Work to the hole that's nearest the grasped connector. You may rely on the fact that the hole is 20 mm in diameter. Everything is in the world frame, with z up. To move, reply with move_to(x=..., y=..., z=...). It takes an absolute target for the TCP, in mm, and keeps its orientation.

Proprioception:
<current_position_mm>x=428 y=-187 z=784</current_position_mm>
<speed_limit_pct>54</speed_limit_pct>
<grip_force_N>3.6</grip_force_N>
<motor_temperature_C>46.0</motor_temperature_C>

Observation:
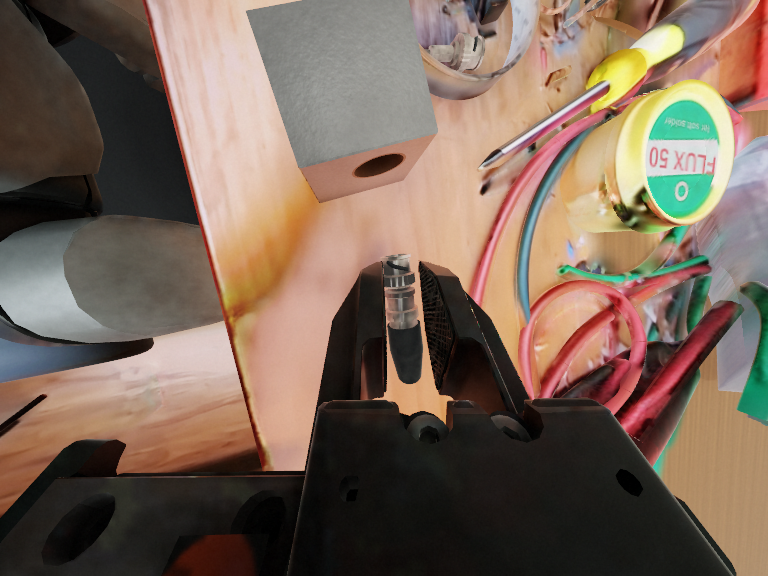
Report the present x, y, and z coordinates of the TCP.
x=428 y=-187 z=784
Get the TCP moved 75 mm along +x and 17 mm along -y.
move_to(x=503, y=-204, z=784)
